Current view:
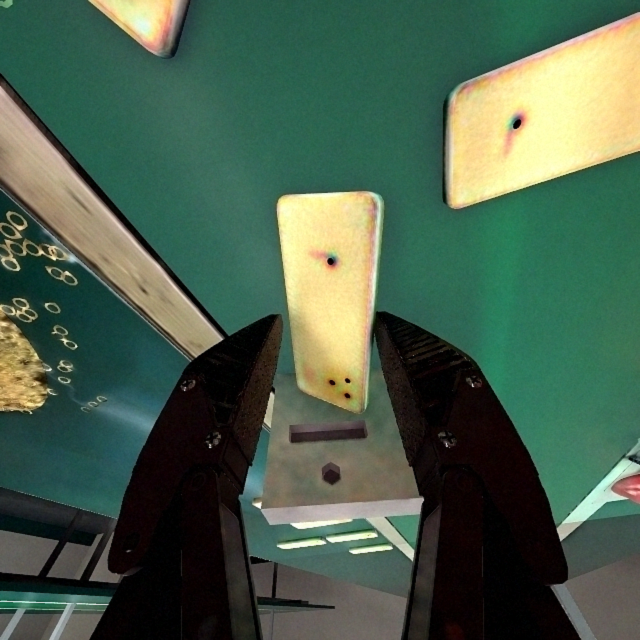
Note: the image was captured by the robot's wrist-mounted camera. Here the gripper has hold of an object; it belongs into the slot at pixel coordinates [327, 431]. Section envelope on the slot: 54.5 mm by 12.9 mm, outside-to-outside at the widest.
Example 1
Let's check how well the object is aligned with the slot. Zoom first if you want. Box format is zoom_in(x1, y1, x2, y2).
zoom_in(110, 170, 450, 510)
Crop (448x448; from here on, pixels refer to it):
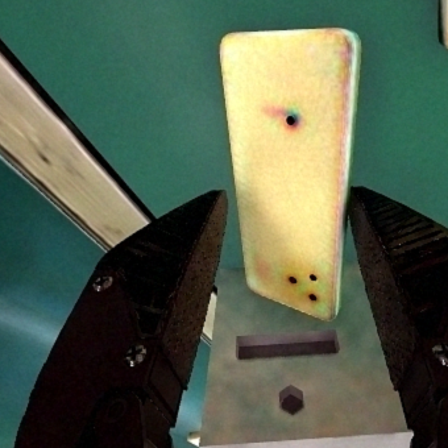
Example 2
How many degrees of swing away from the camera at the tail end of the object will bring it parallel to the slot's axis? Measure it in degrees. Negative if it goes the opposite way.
-9
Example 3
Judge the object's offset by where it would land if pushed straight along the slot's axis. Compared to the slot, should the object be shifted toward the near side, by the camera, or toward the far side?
Toward the near side, 10.0 mm.
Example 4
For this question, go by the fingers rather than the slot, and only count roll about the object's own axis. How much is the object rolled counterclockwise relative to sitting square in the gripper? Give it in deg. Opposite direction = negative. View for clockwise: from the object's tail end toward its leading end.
-28
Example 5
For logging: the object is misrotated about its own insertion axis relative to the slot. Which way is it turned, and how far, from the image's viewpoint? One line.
clockwise 32 degrees
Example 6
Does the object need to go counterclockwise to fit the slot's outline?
Yes
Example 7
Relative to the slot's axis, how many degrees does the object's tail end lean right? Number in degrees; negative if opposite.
0
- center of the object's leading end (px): [290, 301]
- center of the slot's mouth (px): [287, 344]
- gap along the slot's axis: 23.6 mm
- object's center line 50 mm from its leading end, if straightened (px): [289, 230]
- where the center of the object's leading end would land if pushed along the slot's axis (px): [291, 326]
